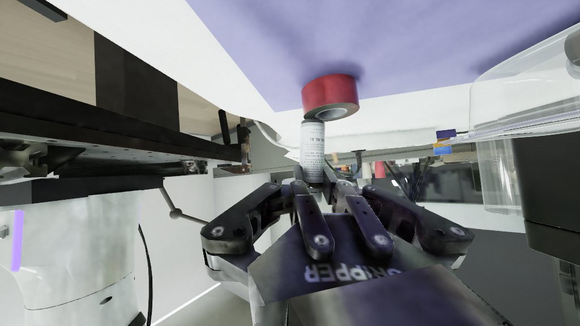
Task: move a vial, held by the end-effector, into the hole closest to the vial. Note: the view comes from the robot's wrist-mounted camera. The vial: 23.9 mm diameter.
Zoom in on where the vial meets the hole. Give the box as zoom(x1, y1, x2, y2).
zoom(240, 100, 370, 230)
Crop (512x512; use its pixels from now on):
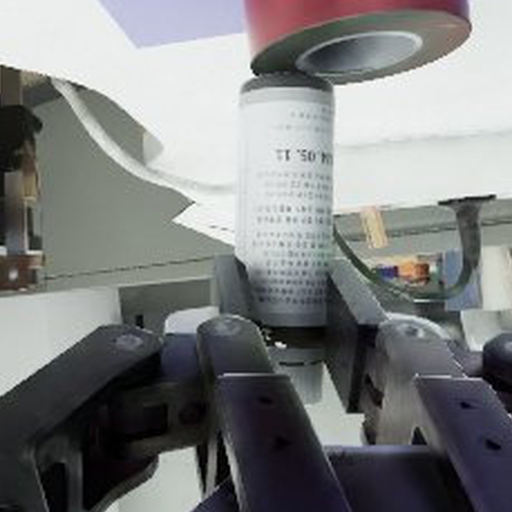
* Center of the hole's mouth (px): [358, 55]
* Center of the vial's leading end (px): [286, 84]
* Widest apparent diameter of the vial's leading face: 95 px
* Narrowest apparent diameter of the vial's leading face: 25 px
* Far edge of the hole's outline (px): [356, 71]
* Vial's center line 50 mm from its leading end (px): [281, 285]
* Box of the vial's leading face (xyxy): [239, 70, 334, 95]
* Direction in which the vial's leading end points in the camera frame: [0.03, -1.00, 0.02]
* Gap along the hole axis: 4.0 mm
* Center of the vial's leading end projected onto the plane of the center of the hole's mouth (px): [285, 68]

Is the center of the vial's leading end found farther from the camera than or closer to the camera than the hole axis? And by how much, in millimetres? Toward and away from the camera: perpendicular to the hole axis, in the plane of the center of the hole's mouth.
Farther, 1.2 mm

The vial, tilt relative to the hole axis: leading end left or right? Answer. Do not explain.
Right

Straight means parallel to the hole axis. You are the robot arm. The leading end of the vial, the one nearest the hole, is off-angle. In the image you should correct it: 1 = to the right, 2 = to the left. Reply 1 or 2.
2

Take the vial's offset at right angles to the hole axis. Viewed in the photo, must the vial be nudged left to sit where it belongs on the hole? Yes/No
No

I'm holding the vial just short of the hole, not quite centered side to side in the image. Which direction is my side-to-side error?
Leftward.
